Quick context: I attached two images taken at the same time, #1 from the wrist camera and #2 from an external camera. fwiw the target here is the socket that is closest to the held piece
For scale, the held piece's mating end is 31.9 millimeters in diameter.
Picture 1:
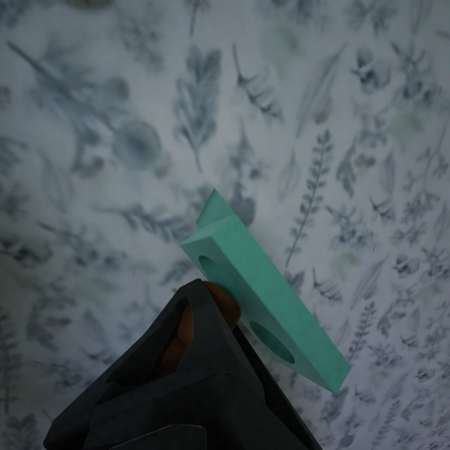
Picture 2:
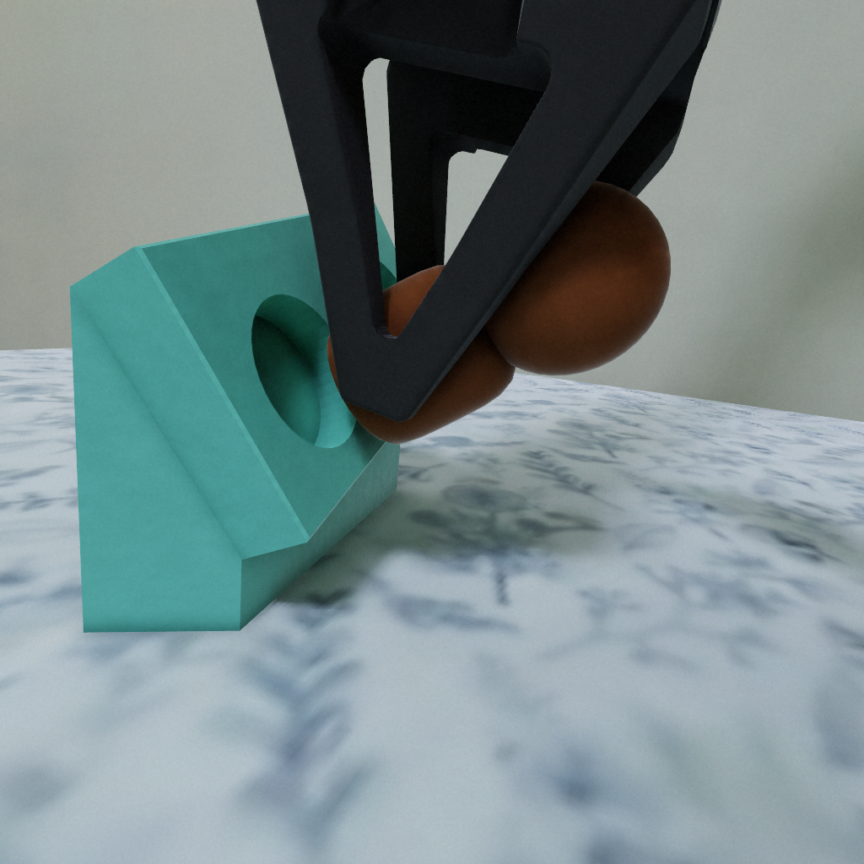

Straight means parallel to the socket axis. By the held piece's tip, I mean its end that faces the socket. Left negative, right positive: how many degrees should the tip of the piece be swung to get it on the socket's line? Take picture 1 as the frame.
5.3°

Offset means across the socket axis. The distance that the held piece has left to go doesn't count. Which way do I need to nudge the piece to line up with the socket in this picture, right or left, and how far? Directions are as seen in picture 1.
Left, 8.5 mm

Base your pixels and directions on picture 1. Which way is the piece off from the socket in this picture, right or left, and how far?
Right, 8.5 mm

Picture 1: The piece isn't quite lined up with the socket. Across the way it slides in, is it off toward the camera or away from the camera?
away

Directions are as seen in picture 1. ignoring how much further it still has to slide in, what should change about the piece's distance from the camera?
make it closer

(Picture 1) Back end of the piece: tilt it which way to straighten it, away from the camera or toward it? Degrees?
Away from the camera, 3.2°

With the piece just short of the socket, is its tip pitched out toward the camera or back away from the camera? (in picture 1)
Back away from the camera
